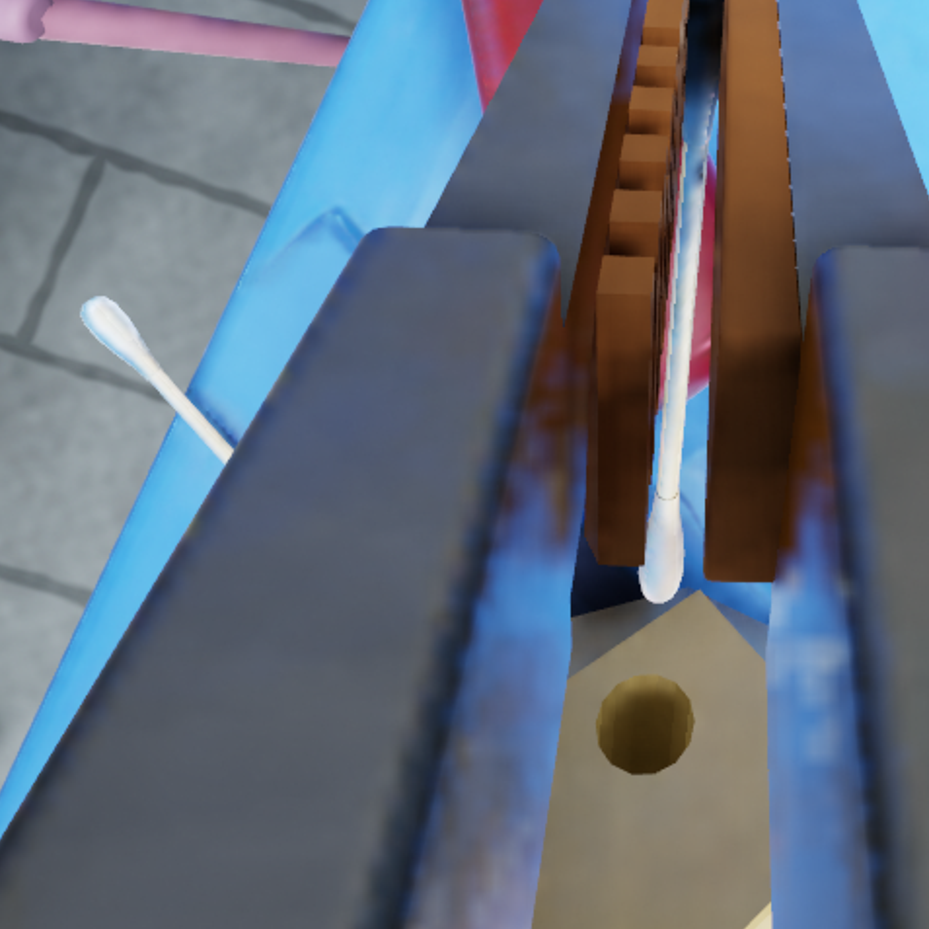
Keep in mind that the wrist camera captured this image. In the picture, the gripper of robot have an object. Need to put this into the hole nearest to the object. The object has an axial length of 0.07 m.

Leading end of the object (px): (658, 592)
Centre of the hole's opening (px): (645, 722)
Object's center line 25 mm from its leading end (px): (672, 413)
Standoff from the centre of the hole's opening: 15.9 mm
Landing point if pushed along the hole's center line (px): (648, 706)
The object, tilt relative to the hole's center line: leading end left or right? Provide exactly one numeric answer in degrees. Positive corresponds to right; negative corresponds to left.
0
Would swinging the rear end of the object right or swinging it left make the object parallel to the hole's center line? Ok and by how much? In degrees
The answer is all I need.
0 deg
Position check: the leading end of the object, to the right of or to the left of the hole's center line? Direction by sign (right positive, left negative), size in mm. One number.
+0.2
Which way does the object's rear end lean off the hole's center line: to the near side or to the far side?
Near side
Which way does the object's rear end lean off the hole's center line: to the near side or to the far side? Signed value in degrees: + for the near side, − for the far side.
+7
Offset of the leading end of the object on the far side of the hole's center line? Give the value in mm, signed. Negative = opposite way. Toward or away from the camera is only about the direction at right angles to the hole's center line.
+1.7
